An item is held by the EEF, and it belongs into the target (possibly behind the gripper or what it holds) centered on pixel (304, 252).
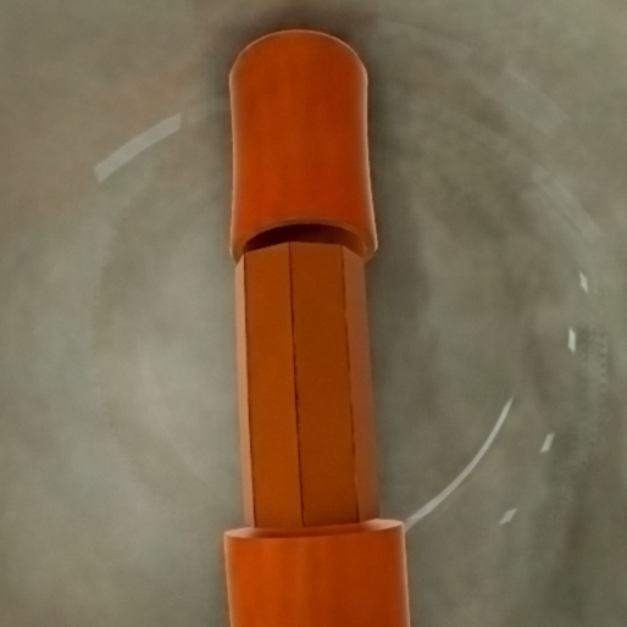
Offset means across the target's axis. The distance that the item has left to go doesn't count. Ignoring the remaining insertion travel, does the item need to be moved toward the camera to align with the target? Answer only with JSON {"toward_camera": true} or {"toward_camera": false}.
{"toward_camera": false}
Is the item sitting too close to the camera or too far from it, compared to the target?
Too close
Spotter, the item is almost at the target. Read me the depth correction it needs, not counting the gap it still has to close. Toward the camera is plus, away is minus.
-8.6 mm
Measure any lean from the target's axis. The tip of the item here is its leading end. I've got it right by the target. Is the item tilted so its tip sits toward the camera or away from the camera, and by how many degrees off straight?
Tip toward the camera, 6°
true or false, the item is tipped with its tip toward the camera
true
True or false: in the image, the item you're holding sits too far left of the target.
True
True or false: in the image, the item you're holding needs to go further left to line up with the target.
False
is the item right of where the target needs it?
no
